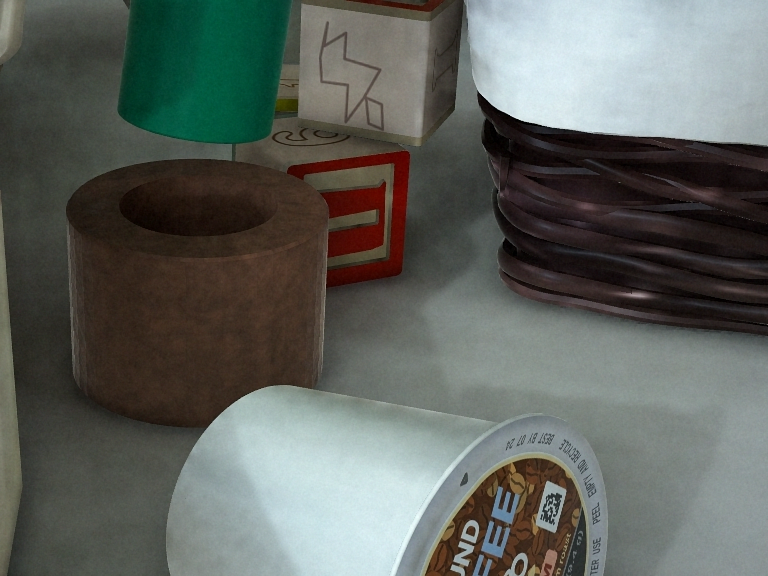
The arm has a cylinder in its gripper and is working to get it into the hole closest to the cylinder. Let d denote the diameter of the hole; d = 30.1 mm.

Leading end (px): (194, 121)
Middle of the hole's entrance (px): (199, 204)
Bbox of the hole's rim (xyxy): [119, 175, 277, 236]
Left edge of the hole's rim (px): (118, 203)
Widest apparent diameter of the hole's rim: 159 px
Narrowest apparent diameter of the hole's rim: 61 px
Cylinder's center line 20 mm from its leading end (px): (209, 13)
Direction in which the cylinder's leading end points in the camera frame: [-0.17, 0.92, 0.34]
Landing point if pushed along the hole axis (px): (194, 204)
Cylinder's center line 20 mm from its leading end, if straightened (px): (194, 14)

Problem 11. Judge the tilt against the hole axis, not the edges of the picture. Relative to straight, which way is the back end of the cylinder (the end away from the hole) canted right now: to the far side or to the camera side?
Far side

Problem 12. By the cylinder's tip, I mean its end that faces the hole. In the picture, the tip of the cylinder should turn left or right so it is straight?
right

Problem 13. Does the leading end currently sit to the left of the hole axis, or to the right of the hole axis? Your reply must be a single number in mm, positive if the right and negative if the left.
-0.8

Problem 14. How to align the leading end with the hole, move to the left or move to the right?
Right
